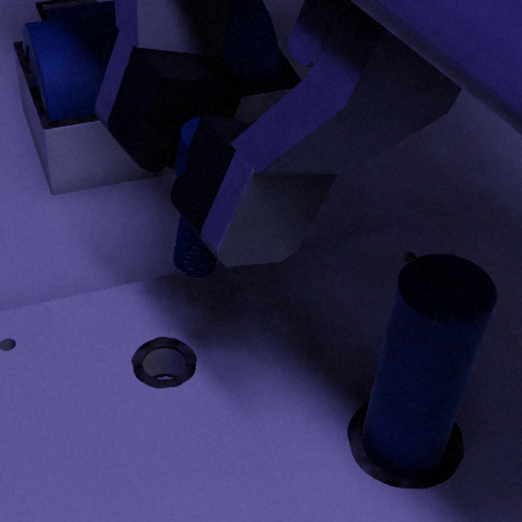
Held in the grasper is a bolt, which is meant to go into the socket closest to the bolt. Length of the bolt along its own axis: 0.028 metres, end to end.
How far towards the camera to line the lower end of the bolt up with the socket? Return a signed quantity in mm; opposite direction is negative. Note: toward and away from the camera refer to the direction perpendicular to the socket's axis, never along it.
3.5

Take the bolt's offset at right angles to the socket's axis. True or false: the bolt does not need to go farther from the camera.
True

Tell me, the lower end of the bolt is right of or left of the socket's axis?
right

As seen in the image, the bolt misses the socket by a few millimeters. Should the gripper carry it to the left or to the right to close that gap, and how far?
To the left, 5.8 mm
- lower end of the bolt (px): (194, 263)
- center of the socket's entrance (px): (164, 362)
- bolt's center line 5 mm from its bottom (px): (197, 243)
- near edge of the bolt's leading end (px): (194, 278)
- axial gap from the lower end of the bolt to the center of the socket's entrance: 23.7 mm
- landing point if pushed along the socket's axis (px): (193, 349)
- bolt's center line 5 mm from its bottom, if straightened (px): (194, 243)
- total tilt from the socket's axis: 8°
